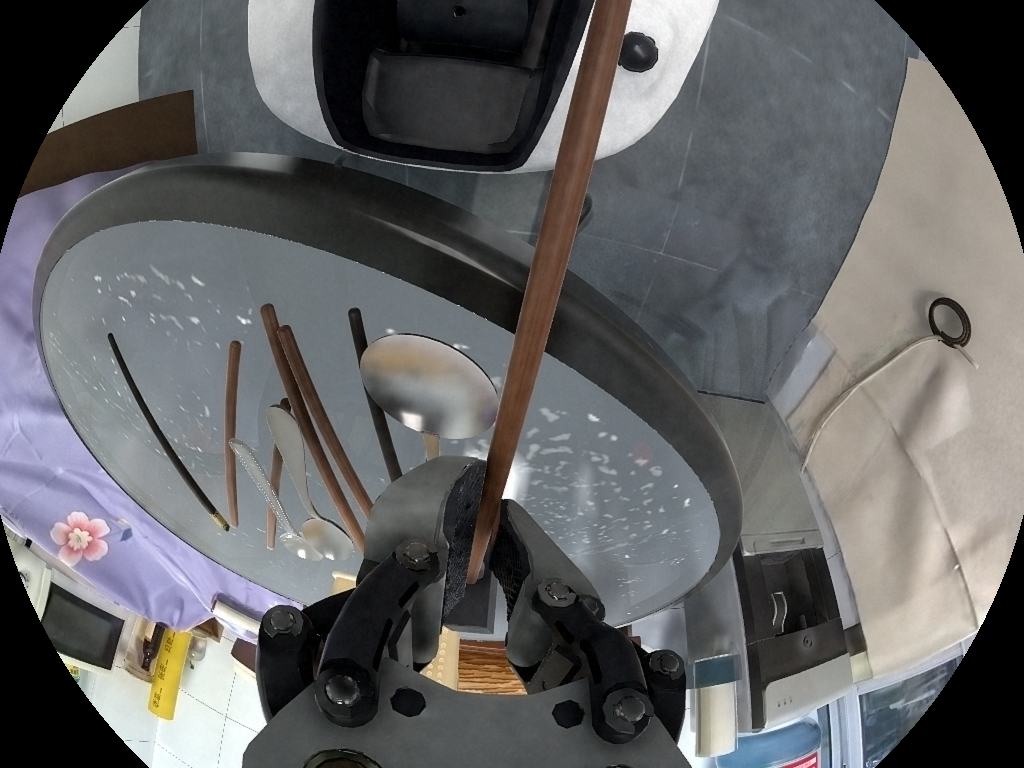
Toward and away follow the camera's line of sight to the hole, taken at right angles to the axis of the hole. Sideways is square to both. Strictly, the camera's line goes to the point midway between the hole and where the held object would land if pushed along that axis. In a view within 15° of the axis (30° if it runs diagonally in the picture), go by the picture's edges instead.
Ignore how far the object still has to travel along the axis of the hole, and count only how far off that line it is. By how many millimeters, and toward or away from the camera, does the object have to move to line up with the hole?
3.7 mm away from the camera.
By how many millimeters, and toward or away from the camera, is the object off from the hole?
3.7 mm toward the camera.
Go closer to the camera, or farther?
Farther.
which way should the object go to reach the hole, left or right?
right
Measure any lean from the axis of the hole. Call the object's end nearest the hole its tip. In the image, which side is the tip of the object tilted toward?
Left
